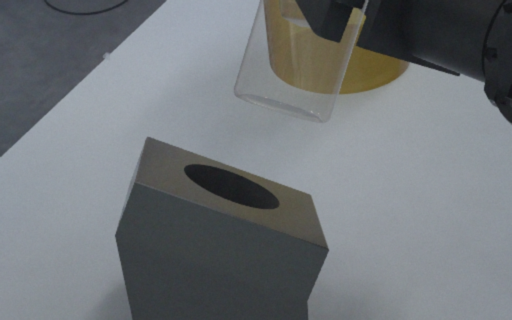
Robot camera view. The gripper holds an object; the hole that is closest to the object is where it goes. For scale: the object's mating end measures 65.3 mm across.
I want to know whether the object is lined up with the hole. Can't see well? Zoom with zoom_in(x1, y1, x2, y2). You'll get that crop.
zoom_in(80, 0, 370, 290)
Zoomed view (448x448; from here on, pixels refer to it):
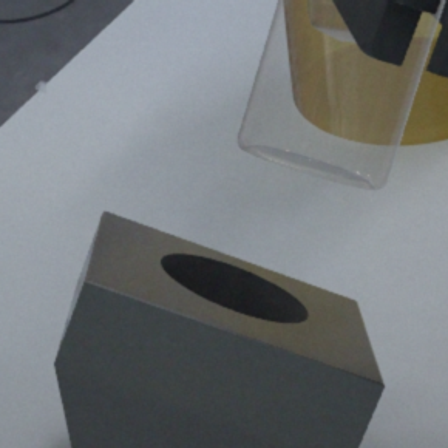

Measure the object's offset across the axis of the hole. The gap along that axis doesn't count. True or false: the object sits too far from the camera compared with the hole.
True

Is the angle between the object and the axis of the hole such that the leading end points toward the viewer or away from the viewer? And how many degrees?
5 degrees toward

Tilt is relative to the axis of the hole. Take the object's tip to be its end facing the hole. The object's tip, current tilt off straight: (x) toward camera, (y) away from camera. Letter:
x

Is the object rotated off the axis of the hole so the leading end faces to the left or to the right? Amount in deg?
5 degrees right

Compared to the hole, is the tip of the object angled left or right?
Right.

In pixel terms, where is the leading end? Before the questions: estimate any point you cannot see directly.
[309, 168]

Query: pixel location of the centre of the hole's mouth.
[235, 287]

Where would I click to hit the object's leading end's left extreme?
[236, 145]

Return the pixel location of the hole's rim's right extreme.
[308, 316]

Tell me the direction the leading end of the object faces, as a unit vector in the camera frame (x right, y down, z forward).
[-0.29, 0.95, 0.15]

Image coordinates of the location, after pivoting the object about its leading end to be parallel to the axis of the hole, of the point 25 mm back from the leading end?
[331, 112]

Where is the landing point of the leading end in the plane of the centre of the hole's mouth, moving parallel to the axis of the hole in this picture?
[260, 291]

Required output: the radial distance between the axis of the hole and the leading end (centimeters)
1.41
